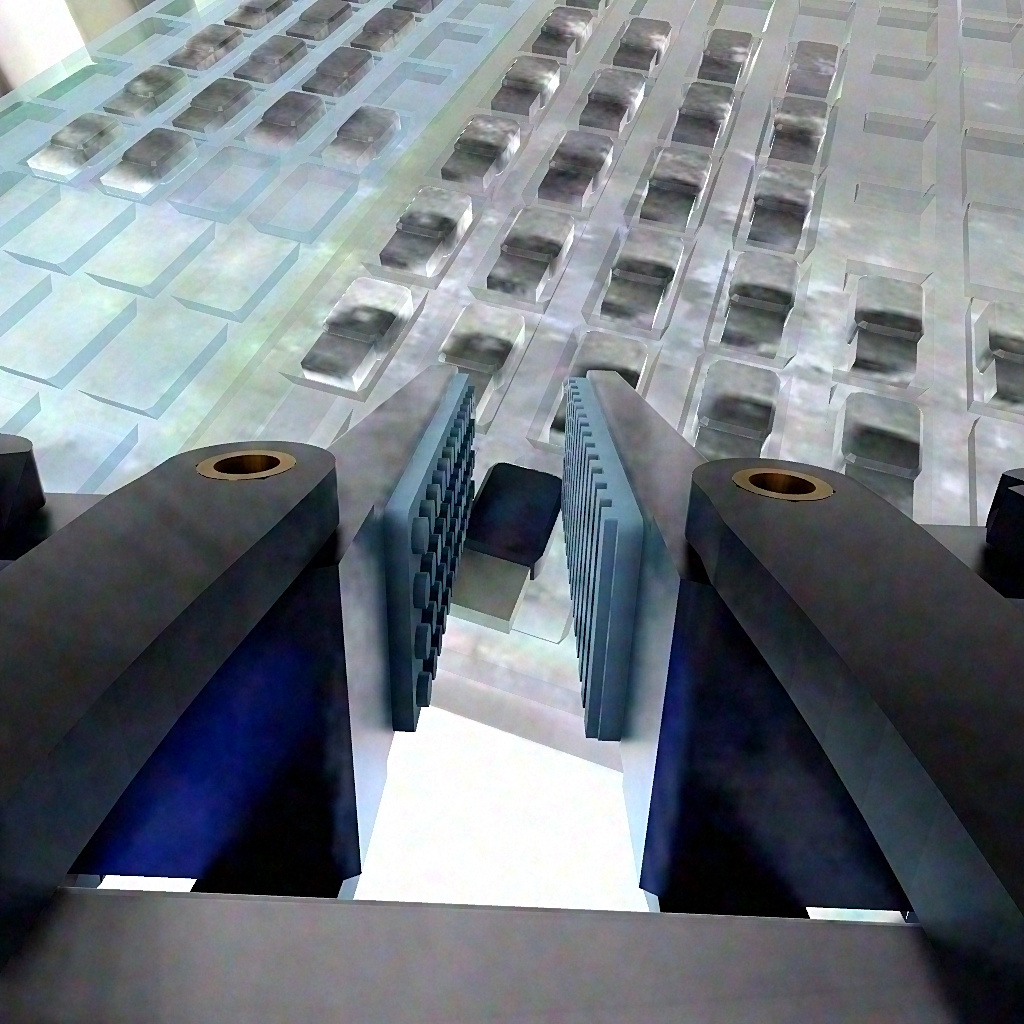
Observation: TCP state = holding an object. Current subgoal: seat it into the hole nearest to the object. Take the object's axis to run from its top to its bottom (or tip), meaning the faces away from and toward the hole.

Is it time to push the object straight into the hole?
No. Swing the object's top 2° toward the viewer, pivoting on its bottom. Shift the object 6.0 mm to the right and 3.6 mm away from the viewer. Then slide it straight in.
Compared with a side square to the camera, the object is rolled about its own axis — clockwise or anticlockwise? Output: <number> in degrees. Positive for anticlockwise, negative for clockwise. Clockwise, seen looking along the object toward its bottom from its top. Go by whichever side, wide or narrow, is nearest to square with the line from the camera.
-21
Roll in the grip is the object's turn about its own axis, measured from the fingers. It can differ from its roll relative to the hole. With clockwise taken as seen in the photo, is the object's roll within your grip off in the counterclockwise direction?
No
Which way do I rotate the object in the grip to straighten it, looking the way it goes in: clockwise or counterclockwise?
counterclockwise
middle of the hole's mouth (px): (539, 540)
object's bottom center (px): (504, 554)
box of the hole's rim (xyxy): [450, 452, 618, 645]
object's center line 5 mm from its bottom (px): (504, 537)
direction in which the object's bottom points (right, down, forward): [0.00, 0.59, 0.81]
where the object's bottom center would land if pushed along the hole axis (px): (504, 557)
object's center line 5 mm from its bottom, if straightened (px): (504, 538)
